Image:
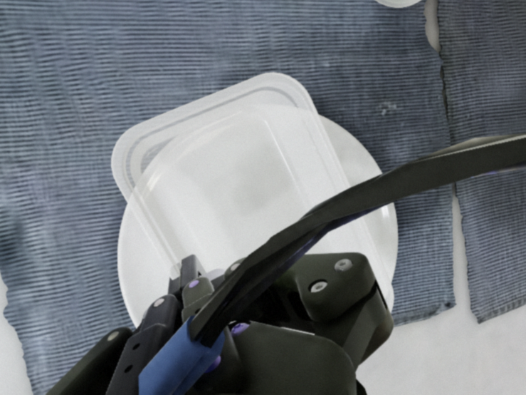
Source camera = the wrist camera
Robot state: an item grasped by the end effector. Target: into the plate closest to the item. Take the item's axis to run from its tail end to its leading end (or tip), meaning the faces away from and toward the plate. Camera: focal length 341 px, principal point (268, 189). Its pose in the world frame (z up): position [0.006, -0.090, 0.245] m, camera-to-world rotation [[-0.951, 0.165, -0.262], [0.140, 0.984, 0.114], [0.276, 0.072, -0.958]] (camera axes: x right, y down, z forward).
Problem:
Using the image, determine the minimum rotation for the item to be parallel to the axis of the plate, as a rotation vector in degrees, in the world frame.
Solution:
[1, 1, 0]
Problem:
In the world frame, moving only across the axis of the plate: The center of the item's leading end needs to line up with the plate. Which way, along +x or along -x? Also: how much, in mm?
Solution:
-x, 15.8 mm
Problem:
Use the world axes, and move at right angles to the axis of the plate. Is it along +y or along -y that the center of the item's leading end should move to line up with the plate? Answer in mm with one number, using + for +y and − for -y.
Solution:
+22.7
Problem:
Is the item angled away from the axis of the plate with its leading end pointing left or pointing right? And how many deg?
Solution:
left, 1°
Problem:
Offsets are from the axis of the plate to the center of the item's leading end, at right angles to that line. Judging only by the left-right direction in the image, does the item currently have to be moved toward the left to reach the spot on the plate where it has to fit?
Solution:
No
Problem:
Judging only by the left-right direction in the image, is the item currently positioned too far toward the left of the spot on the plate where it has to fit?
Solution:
Yes
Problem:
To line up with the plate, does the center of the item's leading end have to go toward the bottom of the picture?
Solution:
yes
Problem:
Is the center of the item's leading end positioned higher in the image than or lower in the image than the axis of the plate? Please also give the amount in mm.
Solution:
higher, 20.2 mm
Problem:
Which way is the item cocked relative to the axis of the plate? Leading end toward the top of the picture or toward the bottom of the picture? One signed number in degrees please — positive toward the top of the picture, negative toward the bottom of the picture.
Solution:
+1
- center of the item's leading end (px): (247, 224)
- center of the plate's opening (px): (272, 250)
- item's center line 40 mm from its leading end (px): (266, 238)
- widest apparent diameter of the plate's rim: 281 px
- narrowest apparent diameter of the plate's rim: 259 px
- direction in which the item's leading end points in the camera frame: [-0.30, -0.09, 0.95]
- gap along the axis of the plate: 7.9 mm
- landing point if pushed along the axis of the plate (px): (245, 222)
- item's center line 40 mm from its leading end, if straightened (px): (264, 237)
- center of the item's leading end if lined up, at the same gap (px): (276, 253)
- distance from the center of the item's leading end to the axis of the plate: 27.7 mm
